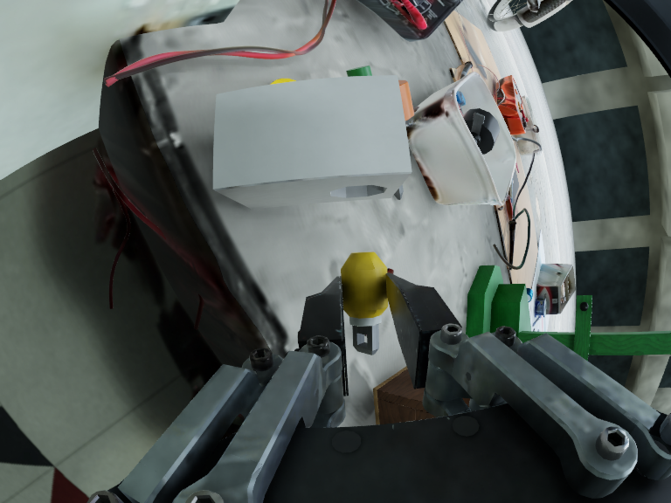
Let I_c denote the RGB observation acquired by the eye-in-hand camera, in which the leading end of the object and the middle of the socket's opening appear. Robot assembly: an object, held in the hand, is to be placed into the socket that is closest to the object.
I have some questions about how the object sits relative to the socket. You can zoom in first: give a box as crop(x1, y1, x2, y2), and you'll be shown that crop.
crop(260, 170, 510, 420)
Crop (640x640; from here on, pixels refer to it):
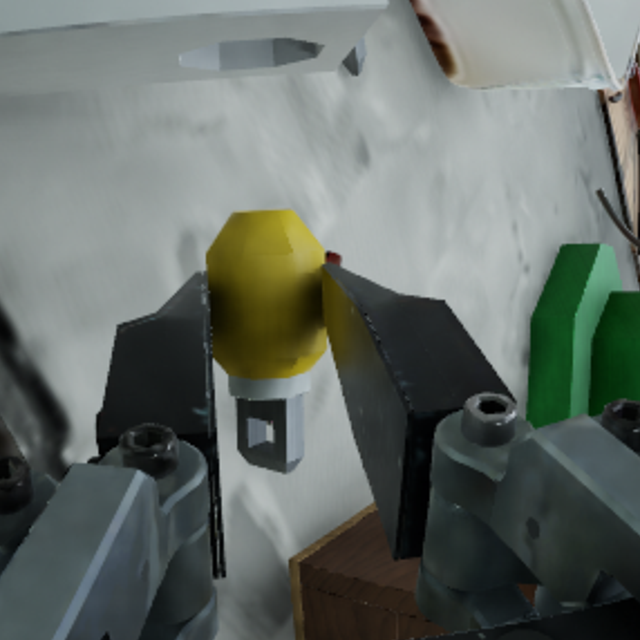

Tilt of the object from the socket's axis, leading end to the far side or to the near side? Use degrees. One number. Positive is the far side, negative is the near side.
-1
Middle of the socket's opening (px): (250, 55)
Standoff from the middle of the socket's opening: 27 mm
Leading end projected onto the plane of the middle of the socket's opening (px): (250, 53)

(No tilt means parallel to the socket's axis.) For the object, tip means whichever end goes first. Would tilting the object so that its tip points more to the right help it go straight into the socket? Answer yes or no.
no

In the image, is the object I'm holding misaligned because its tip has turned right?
Yes
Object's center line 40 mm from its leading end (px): (269, 434)
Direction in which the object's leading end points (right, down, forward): [-0.04, -1.00, -0.01]

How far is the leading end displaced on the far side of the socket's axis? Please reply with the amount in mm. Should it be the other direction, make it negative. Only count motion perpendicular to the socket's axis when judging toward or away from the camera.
-2
